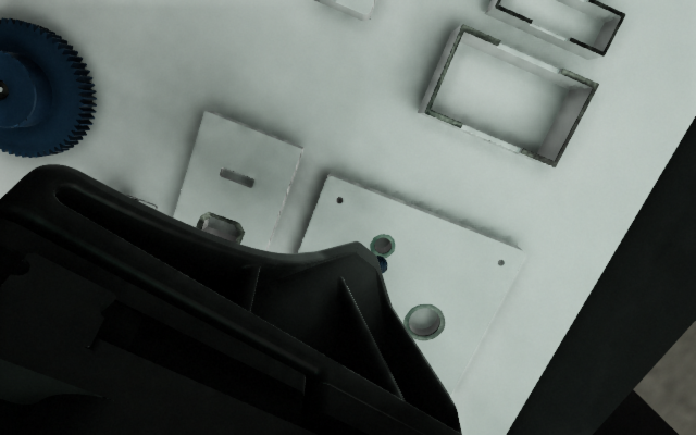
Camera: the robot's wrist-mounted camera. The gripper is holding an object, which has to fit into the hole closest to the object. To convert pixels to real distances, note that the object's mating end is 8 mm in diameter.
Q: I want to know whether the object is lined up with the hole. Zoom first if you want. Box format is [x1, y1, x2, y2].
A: [330, 190, 440, 300]
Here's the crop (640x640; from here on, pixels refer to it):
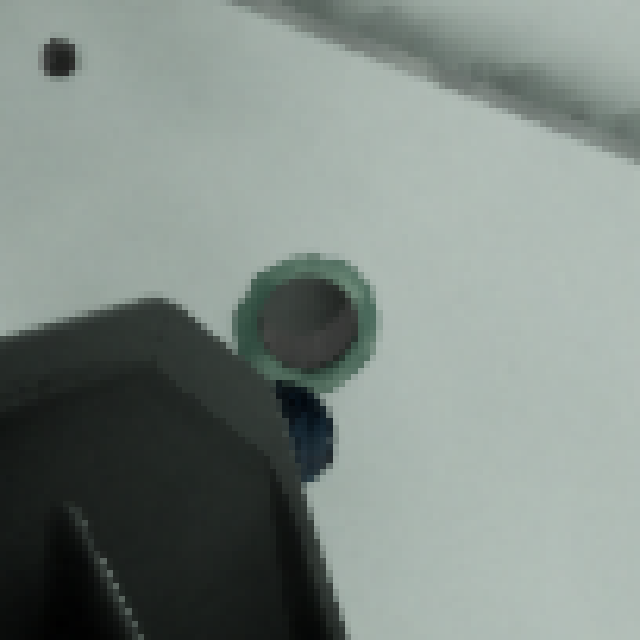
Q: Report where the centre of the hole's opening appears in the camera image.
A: (308,323)
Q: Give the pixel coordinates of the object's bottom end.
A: (287,434)
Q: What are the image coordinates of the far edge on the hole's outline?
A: (318,370)
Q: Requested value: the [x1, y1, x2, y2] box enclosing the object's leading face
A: [239, 380, 336, 487]
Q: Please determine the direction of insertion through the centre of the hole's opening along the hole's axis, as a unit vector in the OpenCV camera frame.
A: [0.01, -0.25, 0.97]
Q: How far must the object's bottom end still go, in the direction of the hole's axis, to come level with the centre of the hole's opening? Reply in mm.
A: 32 mm
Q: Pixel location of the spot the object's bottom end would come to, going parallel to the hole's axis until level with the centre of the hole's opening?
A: (262,300)
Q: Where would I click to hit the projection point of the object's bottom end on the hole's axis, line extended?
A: (341,460)
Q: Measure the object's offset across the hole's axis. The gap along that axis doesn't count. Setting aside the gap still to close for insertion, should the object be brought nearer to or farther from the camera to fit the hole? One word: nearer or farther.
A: farther
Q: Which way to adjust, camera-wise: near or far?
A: Far.
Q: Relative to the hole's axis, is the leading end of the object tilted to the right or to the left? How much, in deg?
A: Hard to tell from this view: probably between 3° left and 46° right. A closer look or another angle would help.
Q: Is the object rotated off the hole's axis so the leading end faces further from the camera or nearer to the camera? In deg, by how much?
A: Unclear from this view: probably between 5° further and 55° further. I'd look again from closer, or from another side.
